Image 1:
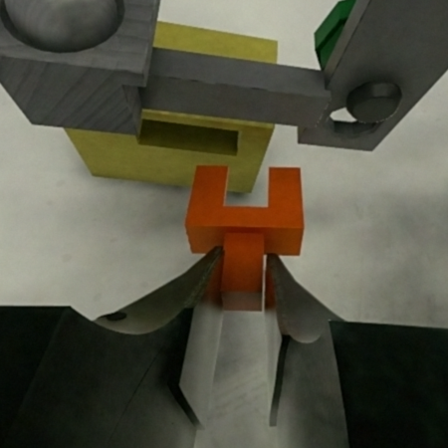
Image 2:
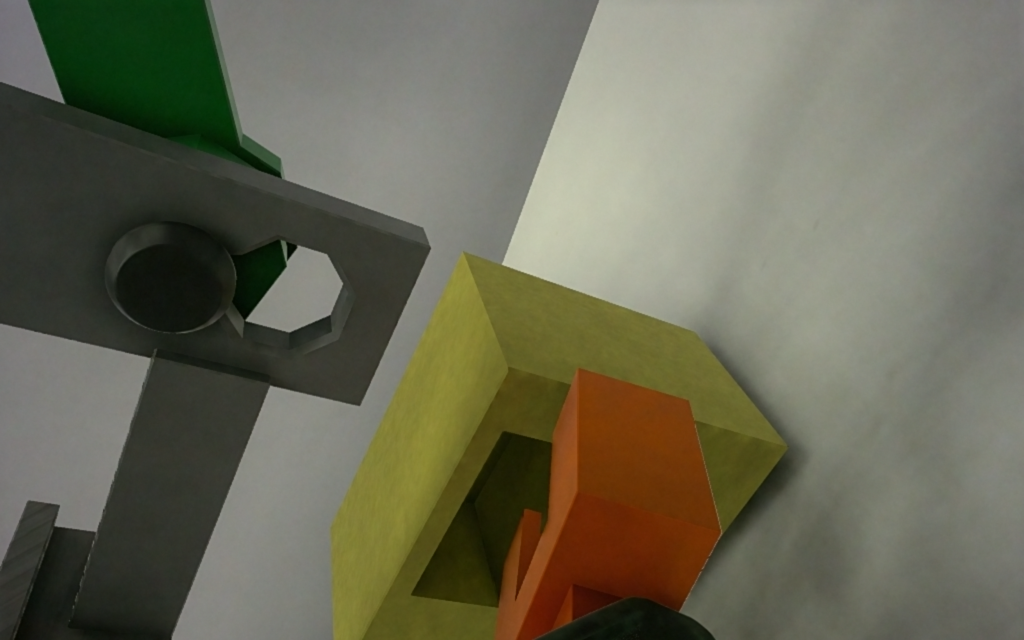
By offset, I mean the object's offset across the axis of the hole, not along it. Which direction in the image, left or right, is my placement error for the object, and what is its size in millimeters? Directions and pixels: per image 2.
Right, 20 mm
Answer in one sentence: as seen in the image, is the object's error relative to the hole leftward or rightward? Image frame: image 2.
Its error is rightward.
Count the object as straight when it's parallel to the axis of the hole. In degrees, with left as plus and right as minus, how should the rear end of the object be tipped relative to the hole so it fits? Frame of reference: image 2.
-15°
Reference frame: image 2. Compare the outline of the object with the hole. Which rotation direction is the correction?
Clockwise
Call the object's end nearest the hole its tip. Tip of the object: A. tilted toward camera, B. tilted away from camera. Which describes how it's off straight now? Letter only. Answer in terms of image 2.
B
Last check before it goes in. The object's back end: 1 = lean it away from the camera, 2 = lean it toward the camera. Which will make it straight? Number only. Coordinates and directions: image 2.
1
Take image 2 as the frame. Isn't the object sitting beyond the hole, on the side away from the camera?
No
